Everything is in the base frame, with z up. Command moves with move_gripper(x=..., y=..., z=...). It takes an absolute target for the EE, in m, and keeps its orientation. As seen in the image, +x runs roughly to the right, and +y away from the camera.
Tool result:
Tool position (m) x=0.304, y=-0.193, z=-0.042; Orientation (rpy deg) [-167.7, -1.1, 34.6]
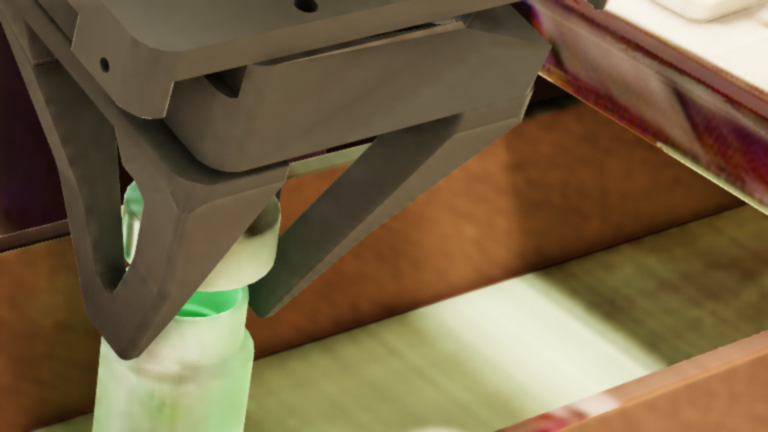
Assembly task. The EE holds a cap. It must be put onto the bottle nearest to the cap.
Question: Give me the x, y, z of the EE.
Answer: x=0.304, y=-0.193, z=-0.042

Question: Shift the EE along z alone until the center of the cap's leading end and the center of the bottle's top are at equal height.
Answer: move_gripper(x=0.304, y=-0.193, z=-0.051)
